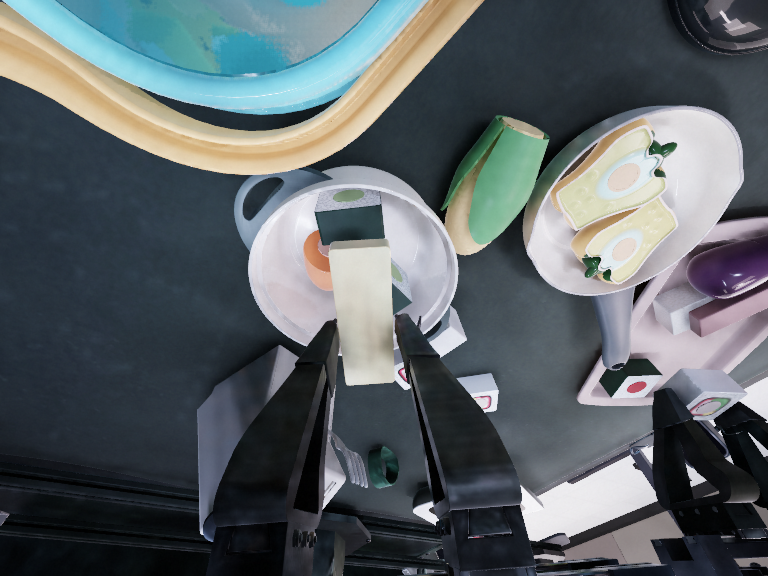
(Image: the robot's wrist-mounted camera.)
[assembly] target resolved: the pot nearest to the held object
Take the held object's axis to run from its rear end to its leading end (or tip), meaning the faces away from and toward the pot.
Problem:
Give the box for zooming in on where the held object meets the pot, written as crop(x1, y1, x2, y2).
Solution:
crop(110, 40, 570, 500)
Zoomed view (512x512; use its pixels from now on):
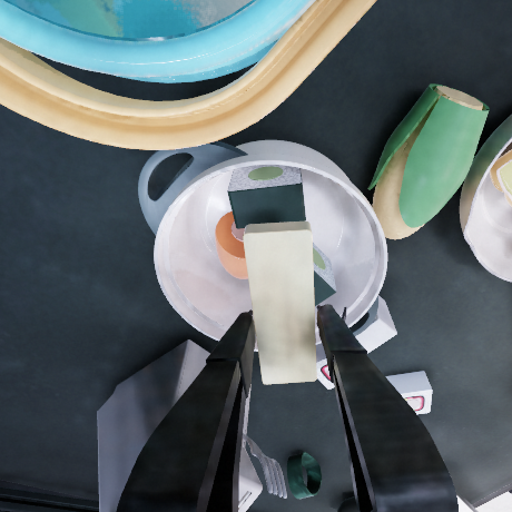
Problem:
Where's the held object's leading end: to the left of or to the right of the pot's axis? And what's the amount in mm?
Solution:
4.9 mm right
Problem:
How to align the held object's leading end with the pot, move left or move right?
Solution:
Left
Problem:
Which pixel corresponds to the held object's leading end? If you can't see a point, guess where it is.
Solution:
(284, 303)
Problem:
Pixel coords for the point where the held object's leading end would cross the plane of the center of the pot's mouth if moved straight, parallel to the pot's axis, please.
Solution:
(283, 266)
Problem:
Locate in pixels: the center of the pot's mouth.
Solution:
(273, 274)
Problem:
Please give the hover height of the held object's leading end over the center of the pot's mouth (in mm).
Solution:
28.2
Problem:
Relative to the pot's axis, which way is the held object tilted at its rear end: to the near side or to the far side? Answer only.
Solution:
Near side
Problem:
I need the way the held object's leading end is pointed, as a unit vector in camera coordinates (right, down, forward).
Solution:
[-0.05, -0.48, 0.88]
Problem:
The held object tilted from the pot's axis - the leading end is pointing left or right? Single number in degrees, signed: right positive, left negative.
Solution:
1
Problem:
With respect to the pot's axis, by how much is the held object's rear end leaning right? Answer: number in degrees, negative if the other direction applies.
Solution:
-1
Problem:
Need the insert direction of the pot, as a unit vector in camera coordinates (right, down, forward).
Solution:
[-0.06, -0.59, 0.80]
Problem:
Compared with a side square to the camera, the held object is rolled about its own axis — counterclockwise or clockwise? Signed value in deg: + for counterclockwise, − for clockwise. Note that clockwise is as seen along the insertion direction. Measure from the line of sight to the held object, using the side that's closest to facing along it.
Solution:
4
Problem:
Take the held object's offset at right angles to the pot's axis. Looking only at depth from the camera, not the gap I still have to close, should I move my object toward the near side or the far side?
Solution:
Toward the far side.
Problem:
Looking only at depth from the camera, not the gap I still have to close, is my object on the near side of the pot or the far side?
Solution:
It's on the near side.
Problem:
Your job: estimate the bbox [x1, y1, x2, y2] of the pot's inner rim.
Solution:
[157, 164, 383, 349]
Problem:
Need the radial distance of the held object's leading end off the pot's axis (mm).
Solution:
6.8
